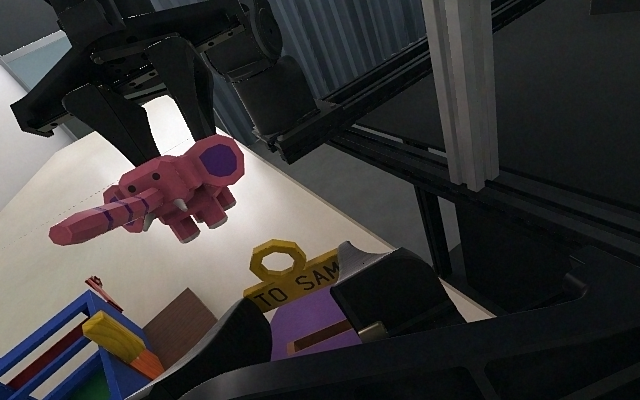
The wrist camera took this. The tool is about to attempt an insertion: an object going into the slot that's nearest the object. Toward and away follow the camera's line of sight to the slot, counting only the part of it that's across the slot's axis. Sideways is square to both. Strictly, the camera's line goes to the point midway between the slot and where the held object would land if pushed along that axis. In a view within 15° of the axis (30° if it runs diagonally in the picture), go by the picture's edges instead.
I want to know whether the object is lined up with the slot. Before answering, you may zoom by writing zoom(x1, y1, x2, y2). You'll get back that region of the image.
zoom(240, 180, 460, 400)
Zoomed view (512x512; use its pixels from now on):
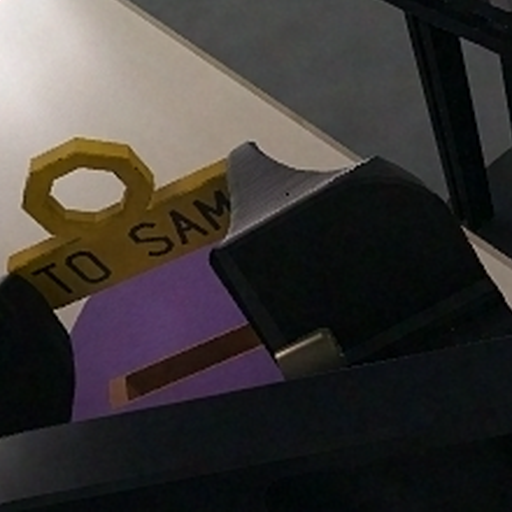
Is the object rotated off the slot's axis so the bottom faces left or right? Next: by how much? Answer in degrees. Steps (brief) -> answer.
Bottom at x=156, y=260
30 mm back along its center line: x=74, y=177
If it were straight, that would be at x=90, y=164
The difference has a component of 20.0 px left
At about 5.57 px/mm, that's 20.0 / 5.57 = 3.6 mm
Its top leans asin(3.6 / 30) = 7° that way, so its bottom points right
Answer: right, 7°
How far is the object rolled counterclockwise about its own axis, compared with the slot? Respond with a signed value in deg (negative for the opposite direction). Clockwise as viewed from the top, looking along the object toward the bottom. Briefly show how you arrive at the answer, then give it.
Across its bottom, its midline runs from x=54, y=303 to x=264, y=213
Matched to the slot, that would run from x=54, y=314 to x=261, y=203
So it's rolled about 6° clockwise
Answer: -6
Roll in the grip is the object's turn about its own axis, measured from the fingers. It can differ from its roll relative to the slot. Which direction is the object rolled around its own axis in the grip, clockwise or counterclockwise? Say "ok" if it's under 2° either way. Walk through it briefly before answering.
Across its bottom, its midline runs from x=54, y=303 to x=264, y=213
Square in the fingers, that would run from x=55, y=316 to x=260, y=201
So it's rolled about 7° clockwise
Answer: clockwise
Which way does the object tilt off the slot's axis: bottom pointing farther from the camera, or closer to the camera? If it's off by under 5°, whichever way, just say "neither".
neither
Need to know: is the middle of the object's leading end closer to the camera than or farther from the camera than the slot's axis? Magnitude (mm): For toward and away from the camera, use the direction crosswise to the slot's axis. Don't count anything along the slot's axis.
farther, 6.4 mm
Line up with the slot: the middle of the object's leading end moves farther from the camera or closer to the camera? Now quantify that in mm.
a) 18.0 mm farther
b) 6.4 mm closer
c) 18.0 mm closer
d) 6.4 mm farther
b
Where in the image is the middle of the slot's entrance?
x=232, y=343
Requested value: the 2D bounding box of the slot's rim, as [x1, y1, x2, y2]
[124, 286, 346, 401]
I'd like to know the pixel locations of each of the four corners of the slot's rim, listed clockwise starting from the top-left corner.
x=124, y=376, x=336, y=286, x=346, y=309, x=127, y=401
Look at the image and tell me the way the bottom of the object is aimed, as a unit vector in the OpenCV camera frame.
[0.47, 0.67, 0.57]
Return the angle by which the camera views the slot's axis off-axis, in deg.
36°
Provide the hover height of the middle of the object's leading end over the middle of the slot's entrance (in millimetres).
28.3 mm
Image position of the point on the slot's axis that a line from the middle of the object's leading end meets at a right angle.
x=183, y=269
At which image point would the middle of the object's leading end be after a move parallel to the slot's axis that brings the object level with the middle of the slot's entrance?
x=206, y=333
